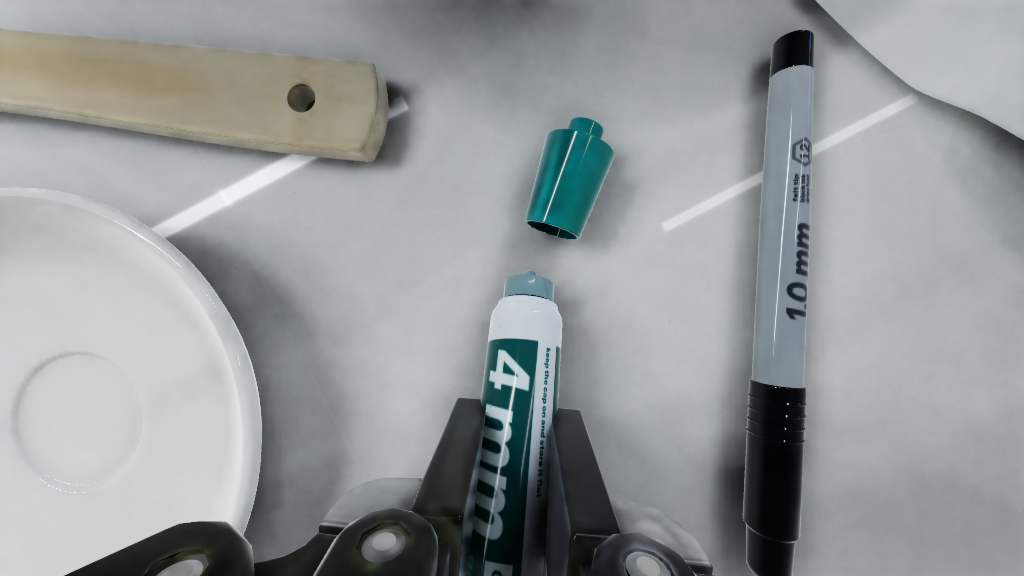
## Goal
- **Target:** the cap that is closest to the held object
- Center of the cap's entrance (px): (551, 230)
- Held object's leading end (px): (530, 270)
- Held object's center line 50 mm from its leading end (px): (511, 488)
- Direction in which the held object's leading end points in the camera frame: [0.10, -0.93, 0.35]
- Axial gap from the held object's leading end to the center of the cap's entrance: 11.4 mm
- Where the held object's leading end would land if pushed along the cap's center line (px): (544, 228)
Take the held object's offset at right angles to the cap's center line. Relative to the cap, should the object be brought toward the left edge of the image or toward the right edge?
It should be brought toward the right edge.
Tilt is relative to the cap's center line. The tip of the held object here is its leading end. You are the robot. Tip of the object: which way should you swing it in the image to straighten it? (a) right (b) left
a
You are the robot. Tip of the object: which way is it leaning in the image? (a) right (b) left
b
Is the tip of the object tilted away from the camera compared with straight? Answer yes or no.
yes
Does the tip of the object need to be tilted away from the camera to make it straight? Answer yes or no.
no
